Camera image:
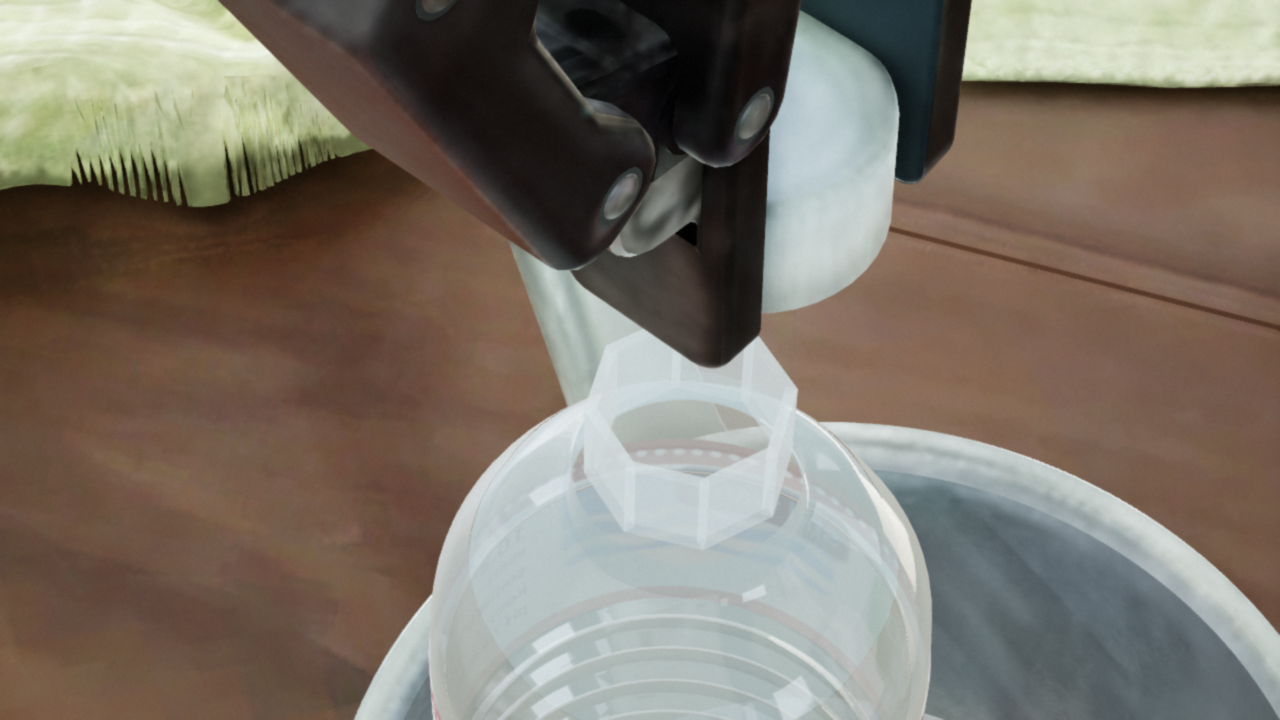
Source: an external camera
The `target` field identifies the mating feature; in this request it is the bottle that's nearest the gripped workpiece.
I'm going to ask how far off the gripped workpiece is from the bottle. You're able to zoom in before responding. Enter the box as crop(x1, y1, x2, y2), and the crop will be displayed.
crop(420, 0, 1020, 600)
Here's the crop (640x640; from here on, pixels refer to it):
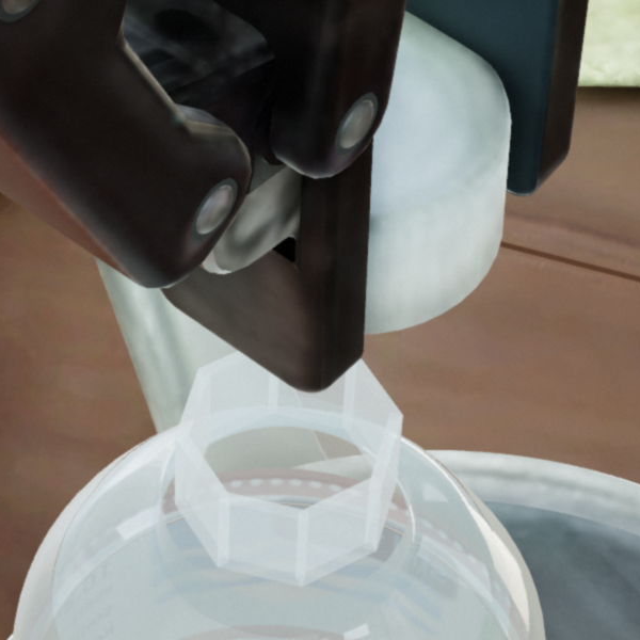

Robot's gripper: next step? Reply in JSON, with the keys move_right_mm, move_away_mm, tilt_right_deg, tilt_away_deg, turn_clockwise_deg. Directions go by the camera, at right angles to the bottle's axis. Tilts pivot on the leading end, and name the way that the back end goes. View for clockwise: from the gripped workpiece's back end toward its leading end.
{"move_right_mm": -5.5, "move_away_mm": -2.3, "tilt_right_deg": 0, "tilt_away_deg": 0, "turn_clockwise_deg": 0}

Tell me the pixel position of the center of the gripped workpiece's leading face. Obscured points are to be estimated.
(353, 217)

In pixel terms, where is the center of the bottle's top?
(288, 425)

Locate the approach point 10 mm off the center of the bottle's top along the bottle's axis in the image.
(291, 370)

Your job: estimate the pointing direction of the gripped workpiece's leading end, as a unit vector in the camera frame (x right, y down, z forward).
[-0.01, 0.59, 0.81]

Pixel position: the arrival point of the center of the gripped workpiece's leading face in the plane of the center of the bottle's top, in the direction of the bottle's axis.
(340, 411)

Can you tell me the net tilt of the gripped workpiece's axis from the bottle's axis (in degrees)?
0.3 deg
